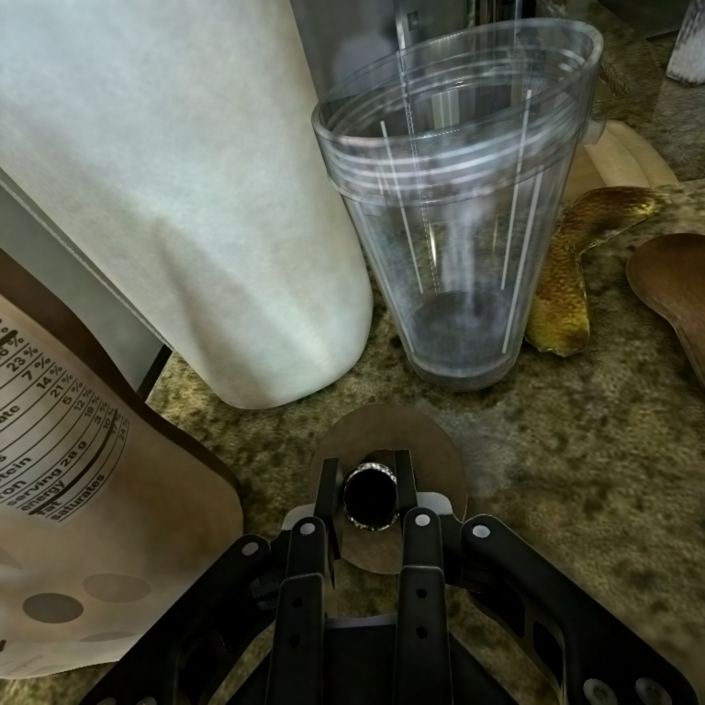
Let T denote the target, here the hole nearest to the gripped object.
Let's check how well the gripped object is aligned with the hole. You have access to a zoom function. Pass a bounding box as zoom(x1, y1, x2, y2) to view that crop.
zoom(290, 390, 460, 560)
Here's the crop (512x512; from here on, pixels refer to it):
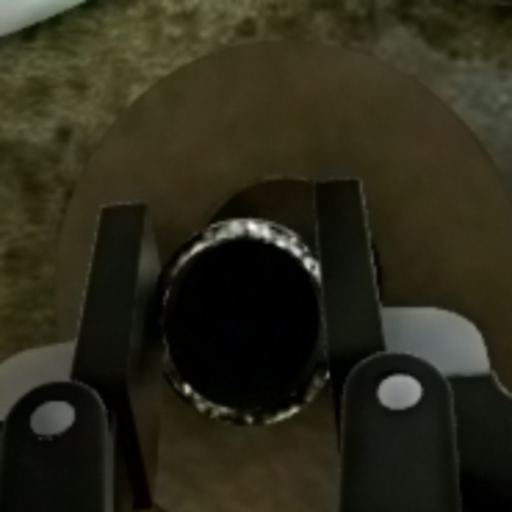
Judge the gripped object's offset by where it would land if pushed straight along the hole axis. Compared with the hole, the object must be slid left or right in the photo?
Right
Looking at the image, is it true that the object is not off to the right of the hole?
Yes
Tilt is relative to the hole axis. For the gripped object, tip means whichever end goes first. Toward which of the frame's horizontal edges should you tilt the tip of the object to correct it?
Toward the bottom edge
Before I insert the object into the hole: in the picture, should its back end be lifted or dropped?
Lifted
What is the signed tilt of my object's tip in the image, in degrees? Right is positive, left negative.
-8°
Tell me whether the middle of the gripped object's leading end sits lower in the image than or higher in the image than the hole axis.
Lower
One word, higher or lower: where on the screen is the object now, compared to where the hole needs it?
lower
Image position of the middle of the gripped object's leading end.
[248, 312]
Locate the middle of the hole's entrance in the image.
[280, 277]
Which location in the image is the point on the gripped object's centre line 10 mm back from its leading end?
[244, 321]
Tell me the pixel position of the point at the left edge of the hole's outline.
[183, 278]
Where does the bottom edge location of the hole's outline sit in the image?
[283, 388]
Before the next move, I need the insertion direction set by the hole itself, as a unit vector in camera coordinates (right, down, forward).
[0.26, 0.34, 0.91]
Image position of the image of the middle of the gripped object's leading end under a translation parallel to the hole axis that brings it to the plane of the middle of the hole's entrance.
[262, 311]
